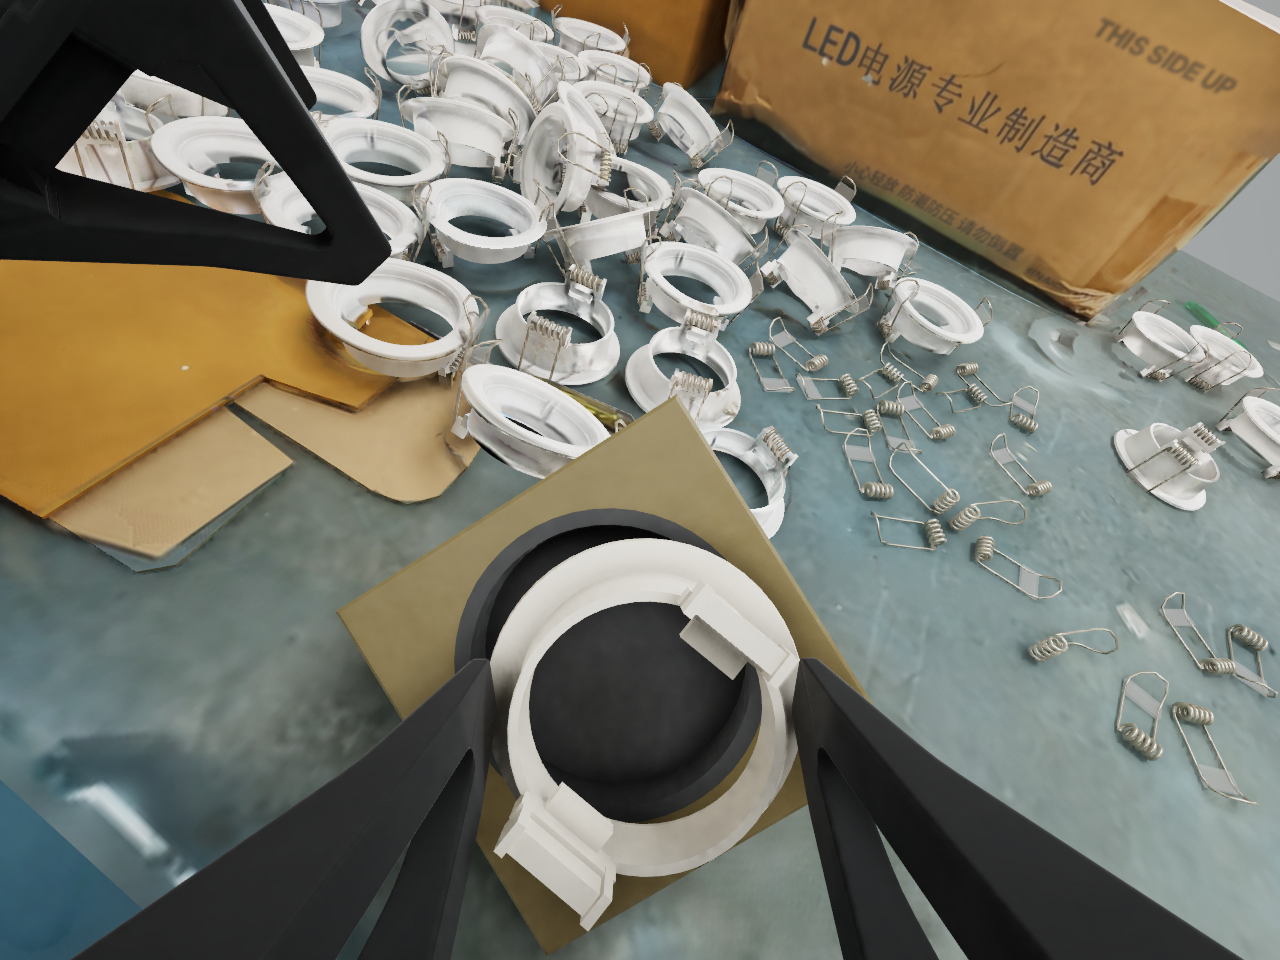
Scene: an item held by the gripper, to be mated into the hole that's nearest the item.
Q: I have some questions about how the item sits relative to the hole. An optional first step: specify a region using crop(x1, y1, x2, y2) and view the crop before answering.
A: crop(240, 320, 840, 920)
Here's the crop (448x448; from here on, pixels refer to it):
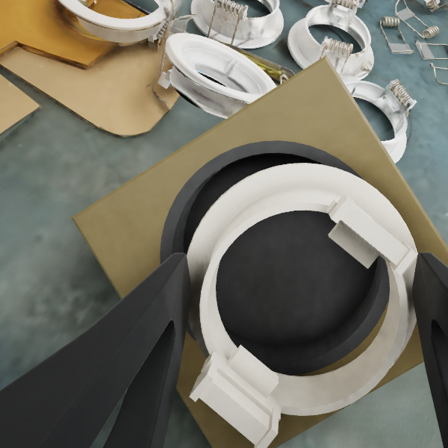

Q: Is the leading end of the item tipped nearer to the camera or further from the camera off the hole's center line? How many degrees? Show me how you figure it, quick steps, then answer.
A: Leading end at [302, 281]
20 mm back along its center line: [304, 311]
If it were straight, that would be at [298, 317]
The difference has a component of 7.8 px nearer to the camera
At about 4.59 px/mm, that's 7.8 / 4.59 = 1.7 mm
Its rear end leans asin(1.7 / 20) = 5° that way, so its leading end points further from the camera
Answer: 5° further

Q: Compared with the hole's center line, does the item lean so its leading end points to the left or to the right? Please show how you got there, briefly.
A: Leading end at [302, 281]
20 mm back along its center line: [304, 311]
If it were straight, that would be at [298, 317]
The difference has a component of 4.4 px to the right
At about 4.66 px/mm, that's 4.4 / 4.66 = 0.9 mm
Its rear end leans asin(0.9 / 20) = 3° that way, so its leading end points to the left
Answer: left

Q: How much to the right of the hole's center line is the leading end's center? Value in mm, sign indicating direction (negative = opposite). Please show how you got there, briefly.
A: Leading end at [302, 281], hole at [275, 258]
Gap along the axis ≈ 14.0 mm
Pushed straight in, it lands at [304, 263]
Its miss has a component of 29.2 px to the right
Scale that way ≈ 3.39 px/mm
Offset = 29.2 / 3.39 = 8.6 mm
Answer: +8.6

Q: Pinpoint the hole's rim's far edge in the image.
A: [253, 360]

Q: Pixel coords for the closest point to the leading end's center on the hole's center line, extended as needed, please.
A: [269, 276]
